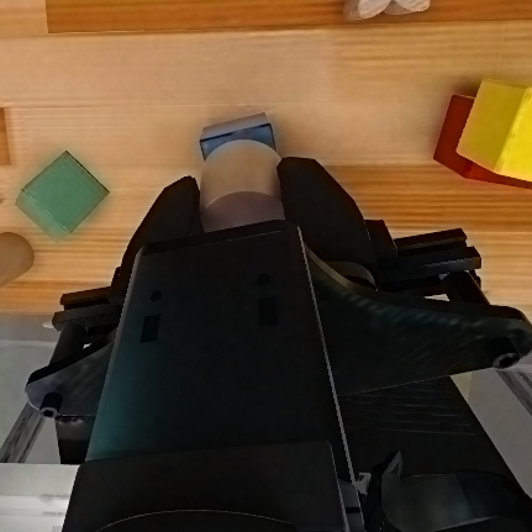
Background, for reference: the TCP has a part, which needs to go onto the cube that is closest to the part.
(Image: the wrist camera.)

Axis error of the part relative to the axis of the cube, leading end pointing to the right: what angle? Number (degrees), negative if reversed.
-1

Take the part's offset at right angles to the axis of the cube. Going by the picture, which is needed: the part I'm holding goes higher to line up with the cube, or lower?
lower

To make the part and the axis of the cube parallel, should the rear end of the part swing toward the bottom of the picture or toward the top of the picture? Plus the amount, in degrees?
up, 16°

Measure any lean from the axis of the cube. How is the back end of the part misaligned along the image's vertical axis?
Tilted down

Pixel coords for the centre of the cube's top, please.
(243, 167)

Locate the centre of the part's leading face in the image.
(243, 175)

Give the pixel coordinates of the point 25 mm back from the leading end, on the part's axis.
(245, 220)

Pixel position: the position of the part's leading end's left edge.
(201, 175)

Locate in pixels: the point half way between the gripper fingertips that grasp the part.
(244, 194)

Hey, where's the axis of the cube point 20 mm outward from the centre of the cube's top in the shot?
(244, 182)

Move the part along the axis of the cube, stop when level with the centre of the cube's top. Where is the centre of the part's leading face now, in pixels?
(242, 159)

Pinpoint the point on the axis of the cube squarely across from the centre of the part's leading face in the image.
(244, 185)
